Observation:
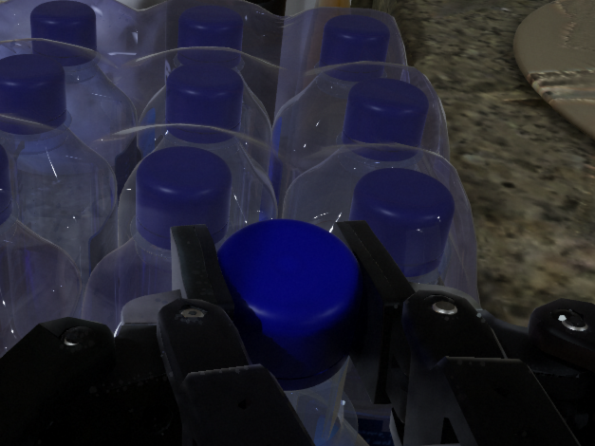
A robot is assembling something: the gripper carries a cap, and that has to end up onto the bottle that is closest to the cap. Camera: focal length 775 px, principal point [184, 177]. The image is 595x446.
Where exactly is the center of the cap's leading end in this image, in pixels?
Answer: [280, 331]
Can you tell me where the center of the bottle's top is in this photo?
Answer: [293, 353]
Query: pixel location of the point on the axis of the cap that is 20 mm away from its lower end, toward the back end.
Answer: [287, 265]
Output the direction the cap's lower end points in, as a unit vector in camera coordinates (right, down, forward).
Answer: [0.01, 0.76, 0.65]
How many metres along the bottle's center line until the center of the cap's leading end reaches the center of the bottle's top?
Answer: 0.0057 m
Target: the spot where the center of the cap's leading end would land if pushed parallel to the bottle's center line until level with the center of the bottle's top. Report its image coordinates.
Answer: [277, 351]
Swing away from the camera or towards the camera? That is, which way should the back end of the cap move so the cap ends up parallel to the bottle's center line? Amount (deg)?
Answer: Away, 9 degrees
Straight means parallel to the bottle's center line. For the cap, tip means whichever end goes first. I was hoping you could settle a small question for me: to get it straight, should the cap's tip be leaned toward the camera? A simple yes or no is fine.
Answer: Yes
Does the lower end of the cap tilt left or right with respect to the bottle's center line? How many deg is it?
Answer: Right, 1 degree
